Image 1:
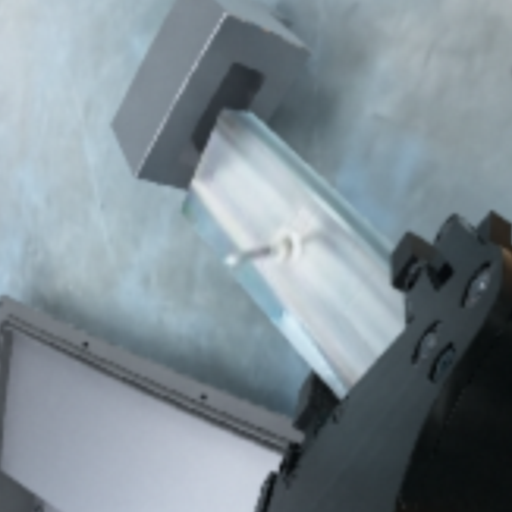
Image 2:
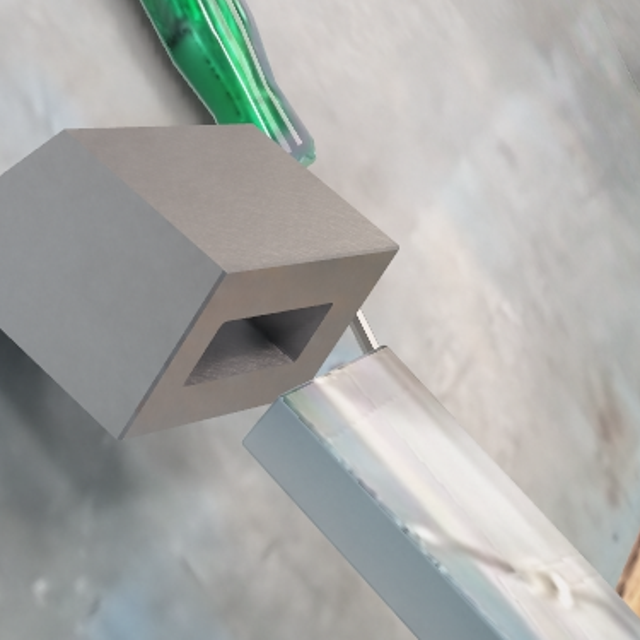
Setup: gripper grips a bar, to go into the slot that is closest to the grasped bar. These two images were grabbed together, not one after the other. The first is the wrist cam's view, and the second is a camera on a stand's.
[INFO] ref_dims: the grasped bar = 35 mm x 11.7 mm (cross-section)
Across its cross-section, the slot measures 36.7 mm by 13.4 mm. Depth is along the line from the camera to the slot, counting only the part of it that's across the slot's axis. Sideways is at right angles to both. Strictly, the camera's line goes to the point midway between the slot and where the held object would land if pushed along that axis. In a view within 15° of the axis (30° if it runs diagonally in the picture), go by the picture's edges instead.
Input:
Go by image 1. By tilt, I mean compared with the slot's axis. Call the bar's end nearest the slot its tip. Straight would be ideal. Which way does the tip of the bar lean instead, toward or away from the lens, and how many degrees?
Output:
Toward the lens, 5°
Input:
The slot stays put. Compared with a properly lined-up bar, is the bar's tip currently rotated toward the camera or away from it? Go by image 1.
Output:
The tip is rotated 5° toward the camera.
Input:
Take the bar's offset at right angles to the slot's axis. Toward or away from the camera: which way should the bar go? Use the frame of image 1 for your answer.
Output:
Toward the camera
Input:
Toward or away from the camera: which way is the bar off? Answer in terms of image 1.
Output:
Away from the camera
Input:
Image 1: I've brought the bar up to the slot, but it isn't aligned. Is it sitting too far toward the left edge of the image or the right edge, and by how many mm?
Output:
The left edge, 9 mm
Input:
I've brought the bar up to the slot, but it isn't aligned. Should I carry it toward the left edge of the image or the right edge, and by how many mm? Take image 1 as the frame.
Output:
The right edge, 9 mm
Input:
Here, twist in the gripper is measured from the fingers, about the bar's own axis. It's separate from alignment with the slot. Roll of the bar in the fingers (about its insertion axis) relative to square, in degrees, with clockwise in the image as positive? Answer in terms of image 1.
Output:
-6°
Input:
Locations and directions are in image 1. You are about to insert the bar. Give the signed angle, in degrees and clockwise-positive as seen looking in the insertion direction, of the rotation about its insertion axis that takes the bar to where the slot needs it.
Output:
+6°
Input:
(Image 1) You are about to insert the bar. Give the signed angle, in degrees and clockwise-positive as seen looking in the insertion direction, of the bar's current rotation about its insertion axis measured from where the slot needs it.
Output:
-6°
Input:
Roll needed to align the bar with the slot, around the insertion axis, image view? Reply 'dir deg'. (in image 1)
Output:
cw 6
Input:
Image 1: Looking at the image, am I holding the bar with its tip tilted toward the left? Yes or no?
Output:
Yes
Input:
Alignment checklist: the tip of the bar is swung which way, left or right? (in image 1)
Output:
left
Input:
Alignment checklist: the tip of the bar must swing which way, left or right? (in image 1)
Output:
right
